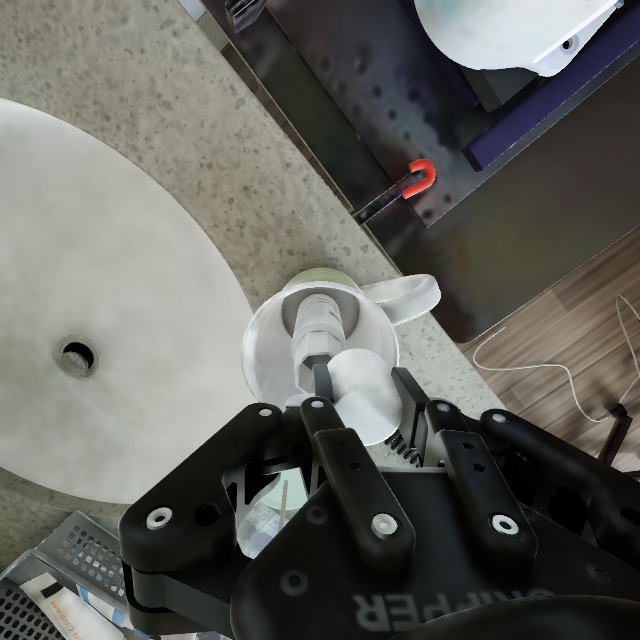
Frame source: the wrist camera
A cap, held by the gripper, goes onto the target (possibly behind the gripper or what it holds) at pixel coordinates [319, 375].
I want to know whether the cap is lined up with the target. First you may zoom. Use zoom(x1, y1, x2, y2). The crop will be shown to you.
zoom(260, 260, 450, 450)
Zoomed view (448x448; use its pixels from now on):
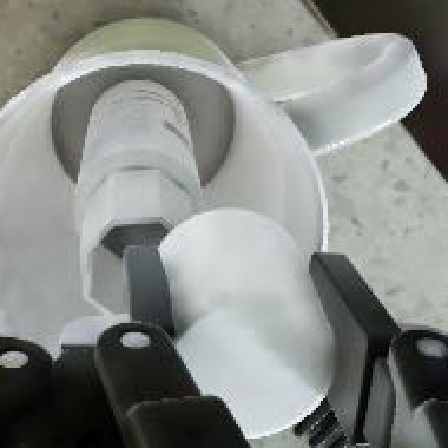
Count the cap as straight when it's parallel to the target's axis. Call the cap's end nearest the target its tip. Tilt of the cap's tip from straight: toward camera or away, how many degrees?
Toward, 3°
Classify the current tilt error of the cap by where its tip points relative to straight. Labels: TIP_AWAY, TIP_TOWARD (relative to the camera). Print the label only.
TIP_TOWARD
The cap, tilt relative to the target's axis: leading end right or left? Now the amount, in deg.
Left, 1°
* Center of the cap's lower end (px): (225, 275)
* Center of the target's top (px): (140, 272)
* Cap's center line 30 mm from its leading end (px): (247, 355)
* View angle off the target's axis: 26°
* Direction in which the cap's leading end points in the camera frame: [-0.04, -0.34, 0.94]
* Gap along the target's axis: 4 mm
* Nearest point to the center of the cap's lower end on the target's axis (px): (141, 281)
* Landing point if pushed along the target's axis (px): (223, 267)
